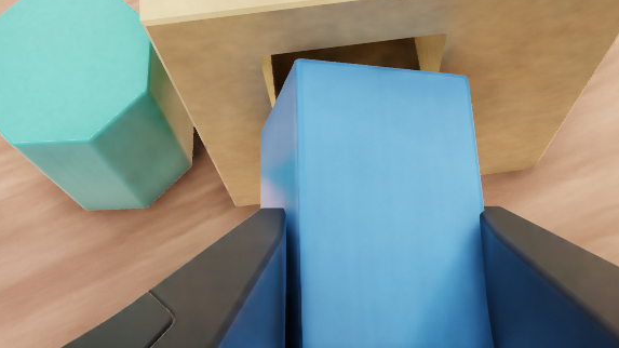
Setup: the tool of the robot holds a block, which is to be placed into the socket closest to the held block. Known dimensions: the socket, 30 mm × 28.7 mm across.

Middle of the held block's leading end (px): [356, 104]
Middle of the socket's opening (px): [354, 90]
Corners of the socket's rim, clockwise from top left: [259, 56], [447, 32], [429, 117], [279, 136]
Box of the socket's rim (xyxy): [259, 32, 447, 136]
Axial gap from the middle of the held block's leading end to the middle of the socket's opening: 0.0025 m
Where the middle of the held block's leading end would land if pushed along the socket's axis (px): [354, 91]

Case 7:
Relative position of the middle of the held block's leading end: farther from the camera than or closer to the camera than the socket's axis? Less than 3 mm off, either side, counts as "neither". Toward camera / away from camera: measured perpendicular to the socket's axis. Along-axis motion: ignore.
neither

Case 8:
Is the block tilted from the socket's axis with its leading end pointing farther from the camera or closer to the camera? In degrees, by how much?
1 degree closer

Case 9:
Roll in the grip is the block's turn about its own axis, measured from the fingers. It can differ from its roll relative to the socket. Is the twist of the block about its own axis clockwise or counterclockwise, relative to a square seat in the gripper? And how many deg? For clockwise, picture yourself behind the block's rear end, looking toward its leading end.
15 degrees clockwise

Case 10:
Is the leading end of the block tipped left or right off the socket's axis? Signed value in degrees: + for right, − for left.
5

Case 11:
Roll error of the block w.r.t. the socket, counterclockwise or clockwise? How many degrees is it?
18 degrees clockwise

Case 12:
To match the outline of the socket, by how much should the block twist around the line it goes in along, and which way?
Anticlockwise, 18°.
